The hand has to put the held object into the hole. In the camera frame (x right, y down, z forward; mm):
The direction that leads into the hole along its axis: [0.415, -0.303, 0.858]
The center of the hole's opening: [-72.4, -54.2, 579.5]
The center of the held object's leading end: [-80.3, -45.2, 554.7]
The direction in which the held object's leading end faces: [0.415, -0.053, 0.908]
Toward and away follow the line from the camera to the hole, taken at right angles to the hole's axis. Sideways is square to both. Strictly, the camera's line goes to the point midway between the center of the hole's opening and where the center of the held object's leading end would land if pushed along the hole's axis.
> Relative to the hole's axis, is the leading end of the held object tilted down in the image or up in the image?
Down
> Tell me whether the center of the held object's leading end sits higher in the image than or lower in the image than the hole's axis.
Lower
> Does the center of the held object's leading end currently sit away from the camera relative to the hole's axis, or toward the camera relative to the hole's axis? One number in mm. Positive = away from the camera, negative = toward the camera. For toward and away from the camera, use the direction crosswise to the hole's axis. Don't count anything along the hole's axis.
-3.3
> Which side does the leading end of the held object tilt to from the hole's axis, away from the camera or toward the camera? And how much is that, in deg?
6° away
